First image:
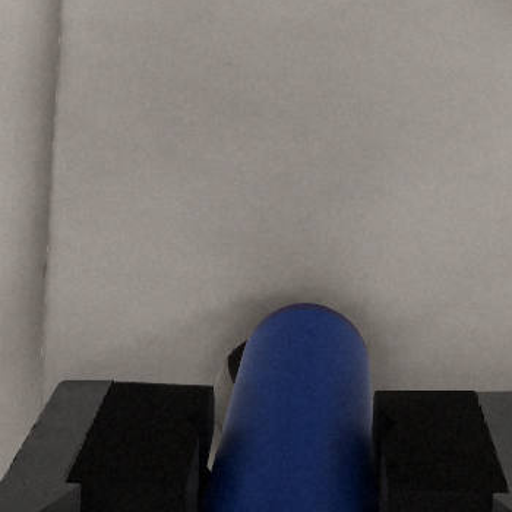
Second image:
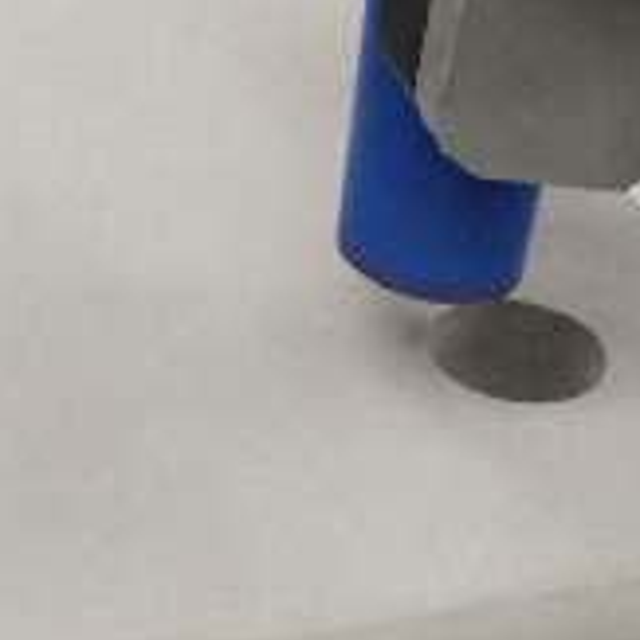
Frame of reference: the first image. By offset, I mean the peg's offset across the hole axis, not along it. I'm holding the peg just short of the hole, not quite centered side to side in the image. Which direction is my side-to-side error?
Rightward.

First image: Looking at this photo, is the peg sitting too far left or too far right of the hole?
It's sitting too far right.

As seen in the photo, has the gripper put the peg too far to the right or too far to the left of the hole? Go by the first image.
It has put it too far to the right.

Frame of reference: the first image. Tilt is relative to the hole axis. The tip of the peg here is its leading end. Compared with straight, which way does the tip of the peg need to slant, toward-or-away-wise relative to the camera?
Away from the camera

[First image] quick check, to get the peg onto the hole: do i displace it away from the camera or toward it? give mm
away from the camera, 8.0 mm

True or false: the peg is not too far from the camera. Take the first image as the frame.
True
